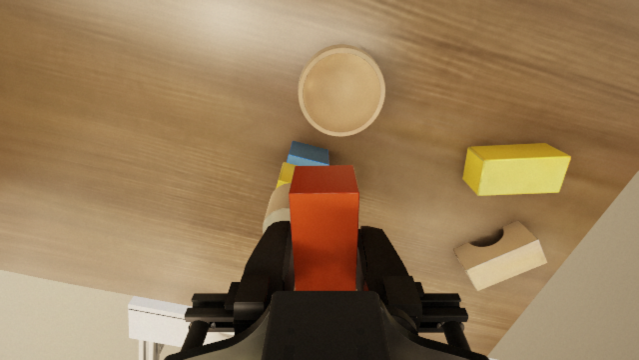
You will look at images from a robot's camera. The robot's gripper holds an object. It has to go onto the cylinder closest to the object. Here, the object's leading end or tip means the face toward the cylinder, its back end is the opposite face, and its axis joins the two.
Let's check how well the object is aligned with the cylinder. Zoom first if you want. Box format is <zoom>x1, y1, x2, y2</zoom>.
<zoom>250, 100, 440, 290</zoom>
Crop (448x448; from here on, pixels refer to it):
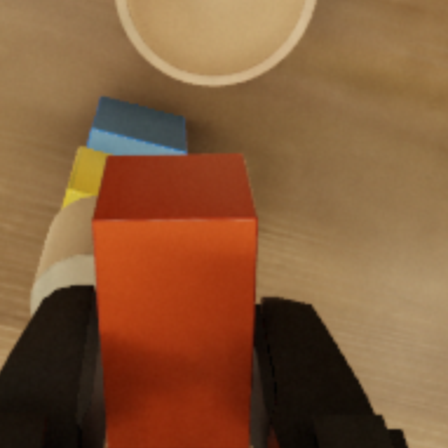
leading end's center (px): (176, 278)
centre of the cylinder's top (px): (92, 309)
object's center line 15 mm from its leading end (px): (177, 317)
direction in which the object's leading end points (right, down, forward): [0.00, -0.42, 0.91]
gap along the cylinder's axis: 1.6 mm
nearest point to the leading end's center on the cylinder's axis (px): (91, 313)
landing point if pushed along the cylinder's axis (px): (176, 274)

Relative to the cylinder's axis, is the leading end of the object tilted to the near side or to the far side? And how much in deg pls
1.5° to the far side

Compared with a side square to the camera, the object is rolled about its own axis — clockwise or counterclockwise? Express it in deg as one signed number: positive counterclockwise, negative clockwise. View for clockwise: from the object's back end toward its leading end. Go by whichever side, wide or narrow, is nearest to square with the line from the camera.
-0.5

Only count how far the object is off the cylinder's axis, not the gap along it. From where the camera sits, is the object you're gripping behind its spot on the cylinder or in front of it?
In front

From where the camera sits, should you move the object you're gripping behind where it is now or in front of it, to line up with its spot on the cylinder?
Behind
